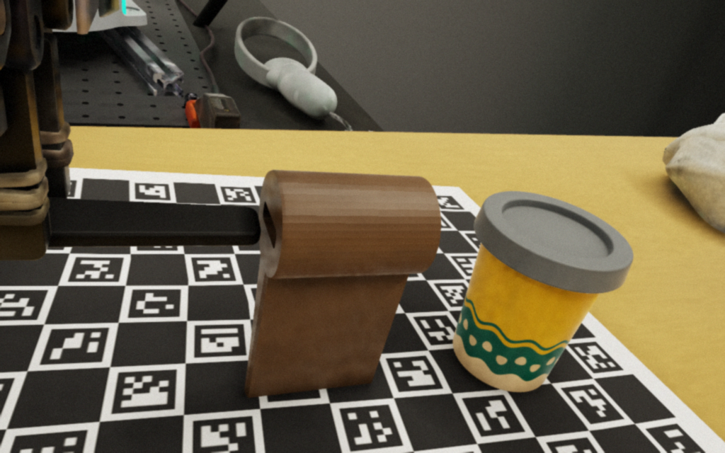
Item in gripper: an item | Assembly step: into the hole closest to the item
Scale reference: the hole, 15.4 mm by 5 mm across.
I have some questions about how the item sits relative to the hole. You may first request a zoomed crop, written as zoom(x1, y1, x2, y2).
zoom(10, 110, 300, 400)
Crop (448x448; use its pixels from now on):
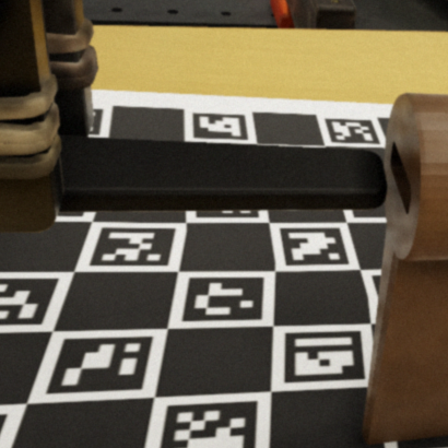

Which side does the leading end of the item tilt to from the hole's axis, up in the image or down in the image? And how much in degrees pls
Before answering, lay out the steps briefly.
Leading end at x=385, y=178
30 mm back along its center line: x=183, y=174
If it were straight, that would be at x=183, y=177
The difference has a component of 3.8 px up in the image
At about 6.75 px/mm, that's 3.8 / 6.75 = 0.6 mm
Its back end leans asin(0.6 / 30) = 1° that way, so its leading end points down in the image
Final answer: down, 1°

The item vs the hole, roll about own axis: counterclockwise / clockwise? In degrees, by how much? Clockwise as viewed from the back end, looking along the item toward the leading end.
clockwise, 4°

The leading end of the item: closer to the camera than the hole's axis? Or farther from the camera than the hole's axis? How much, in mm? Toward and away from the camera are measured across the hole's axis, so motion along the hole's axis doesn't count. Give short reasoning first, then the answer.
Leading end at x=385, y=178, hole at x=400, y=176
Gap along the axis ≈ 1.4 mm
Pushed straight in, it lands at x=393, y=178
Its miss has a component of 6.8 px farther from the camera
Scale that way ≈ 1.38 px/mm
Offset = 6.8 / 1.38 = 4.9 mm
Final answer: farther, 4.9 mm
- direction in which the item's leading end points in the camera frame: [0.92, 0.02, 0.39]
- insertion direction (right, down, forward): [0.92, 0.00, 0.39]
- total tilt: 1°
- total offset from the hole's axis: 4.9 mm
